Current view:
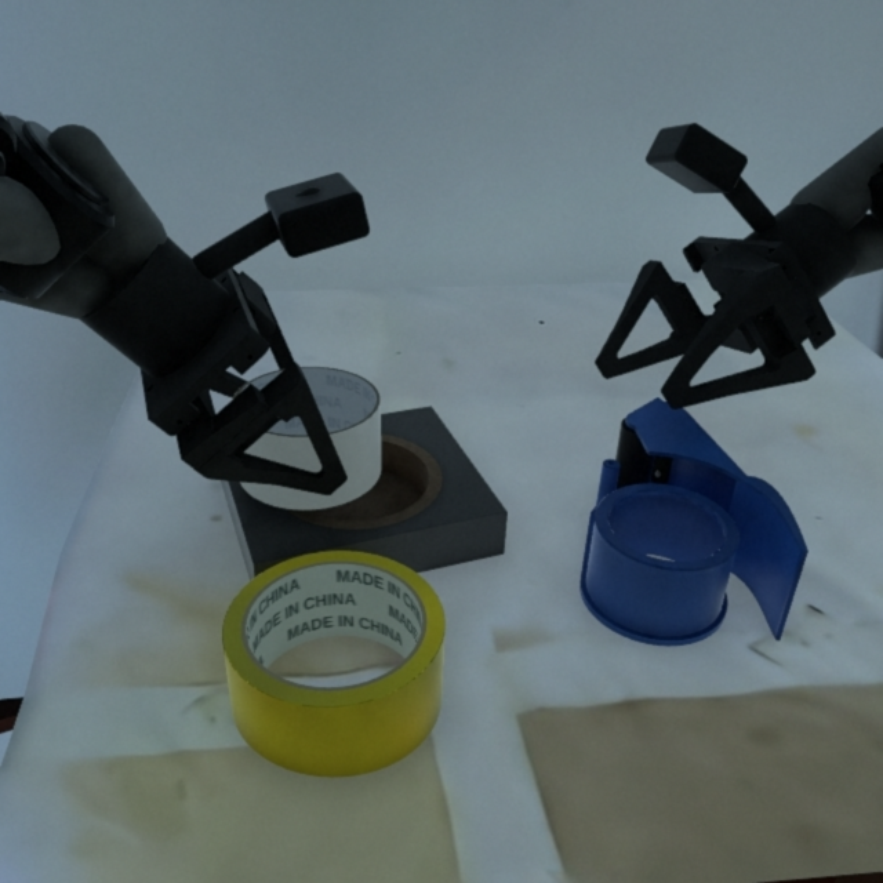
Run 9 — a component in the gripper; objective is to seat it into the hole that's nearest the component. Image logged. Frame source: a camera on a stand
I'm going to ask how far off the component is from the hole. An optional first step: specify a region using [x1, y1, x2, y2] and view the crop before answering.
[110, 260, 480, 630]
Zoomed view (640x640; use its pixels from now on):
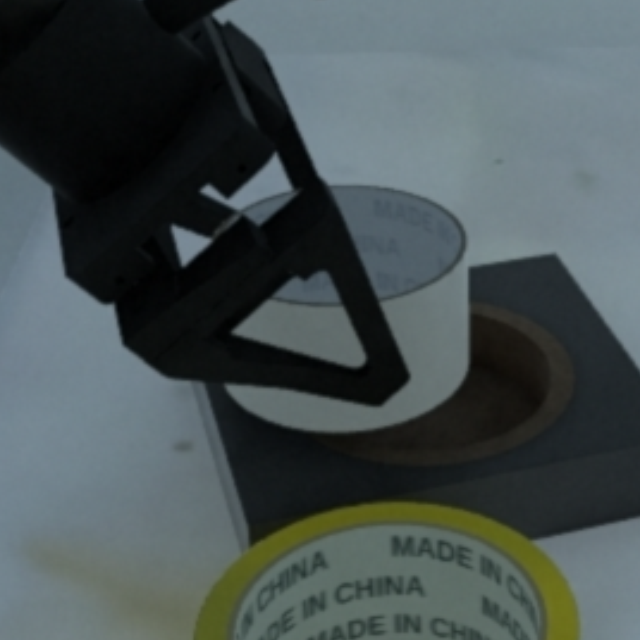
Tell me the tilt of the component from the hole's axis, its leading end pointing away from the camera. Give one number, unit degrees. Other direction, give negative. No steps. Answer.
-0.9
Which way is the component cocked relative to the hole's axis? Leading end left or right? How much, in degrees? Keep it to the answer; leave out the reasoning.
left, 0.2 degrees
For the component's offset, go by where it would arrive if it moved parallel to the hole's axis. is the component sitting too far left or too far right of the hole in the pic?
too far left
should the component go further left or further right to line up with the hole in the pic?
further right
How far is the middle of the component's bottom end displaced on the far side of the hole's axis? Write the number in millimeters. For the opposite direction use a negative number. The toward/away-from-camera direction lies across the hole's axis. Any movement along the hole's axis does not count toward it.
6
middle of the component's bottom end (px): (346, 361)
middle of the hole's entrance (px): (427, 375)
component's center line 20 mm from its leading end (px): (343, 309)
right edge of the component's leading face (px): (468, 356)
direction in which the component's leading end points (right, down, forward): [-0.03, 0.85, 0.52]
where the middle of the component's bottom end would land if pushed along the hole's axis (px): (346, 368)
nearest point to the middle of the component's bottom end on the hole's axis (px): (426, 367)
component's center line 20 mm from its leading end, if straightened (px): (343, 310)
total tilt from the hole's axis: 0.9 degrees
